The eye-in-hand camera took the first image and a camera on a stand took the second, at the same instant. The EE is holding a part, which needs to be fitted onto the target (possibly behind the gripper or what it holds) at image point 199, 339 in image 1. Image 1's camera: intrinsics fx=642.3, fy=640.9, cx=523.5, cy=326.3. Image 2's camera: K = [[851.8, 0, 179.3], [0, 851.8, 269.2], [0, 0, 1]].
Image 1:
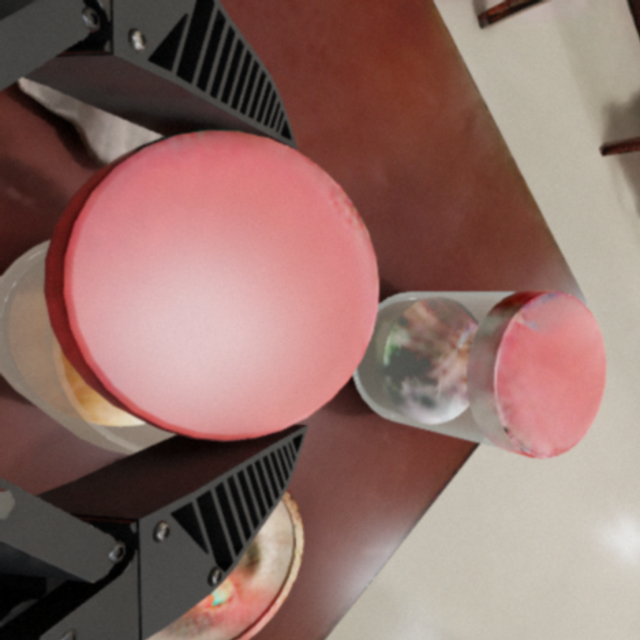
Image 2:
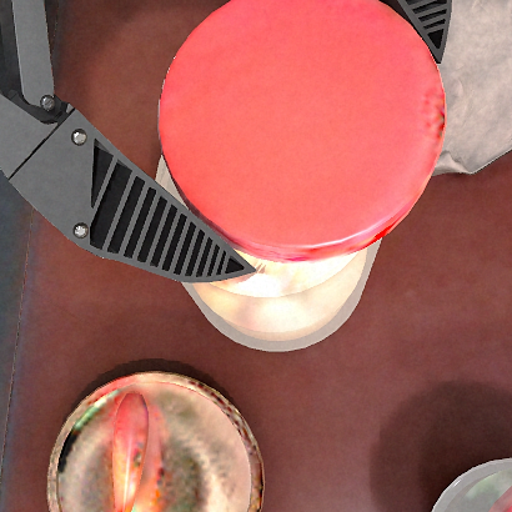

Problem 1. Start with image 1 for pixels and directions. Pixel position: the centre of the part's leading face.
(222, 287)

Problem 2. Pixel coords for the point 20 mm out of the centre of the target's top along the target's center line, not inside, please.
(227, 343)

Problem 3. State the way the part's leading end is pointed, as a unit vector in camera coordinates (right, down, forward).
[-0.72, -0.05, 0.69]

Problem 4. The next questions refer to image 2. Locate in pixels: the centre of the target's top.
(265, 186)

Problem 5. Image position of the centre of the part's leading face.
(298, 132)

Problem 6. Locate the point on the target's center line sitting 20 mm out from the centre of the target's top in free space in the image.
(262, 163)

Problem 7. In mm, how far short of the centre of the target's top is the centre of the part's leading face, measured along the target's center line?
16 mm

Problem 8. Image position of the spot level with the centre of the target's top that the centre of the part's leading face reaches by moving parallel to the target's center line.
(299, 152)

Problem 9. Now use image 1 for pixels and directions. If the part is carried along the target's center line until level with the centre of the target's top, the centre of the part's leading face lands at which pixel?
(200, 287)

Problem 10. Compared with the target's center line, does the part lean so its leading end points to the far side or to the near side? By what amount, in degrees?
1° to the near side

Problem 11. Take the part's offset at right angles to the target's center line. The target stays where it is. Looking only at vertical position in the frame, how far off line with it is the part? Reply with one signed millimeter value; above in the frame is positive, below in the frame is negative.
+14 mm

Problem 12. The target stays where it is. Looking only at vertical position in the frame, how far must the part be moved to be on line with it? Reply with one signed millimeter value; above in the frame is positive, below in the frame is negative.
-14 mm

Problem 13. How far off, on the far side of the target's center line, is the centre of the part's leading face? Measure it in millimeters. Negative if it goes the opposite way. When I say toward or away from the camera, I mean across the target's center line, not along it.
-1

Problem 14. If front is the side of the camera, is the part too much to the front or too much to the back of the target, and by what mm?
Too much to the front, 1 mm.
